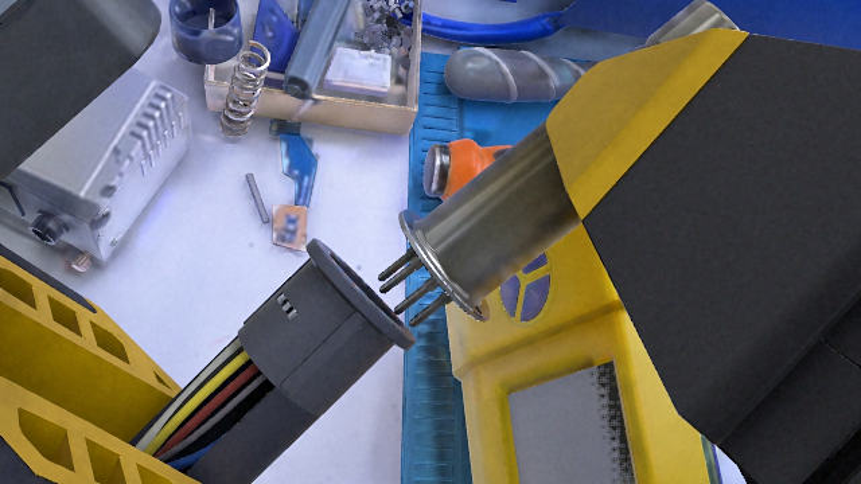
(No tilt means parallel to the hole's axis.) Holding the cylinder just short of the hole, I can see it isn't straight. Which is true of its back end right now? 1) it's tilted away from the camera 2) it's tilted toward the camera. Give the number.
2
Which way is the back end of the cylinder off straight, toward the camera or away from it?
Toward the camera, by 13°.
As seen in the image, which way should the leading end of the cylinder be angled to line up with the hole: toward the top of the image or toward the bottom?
bottom
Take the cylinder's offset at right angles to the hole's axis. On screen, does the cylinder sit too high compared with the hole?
No
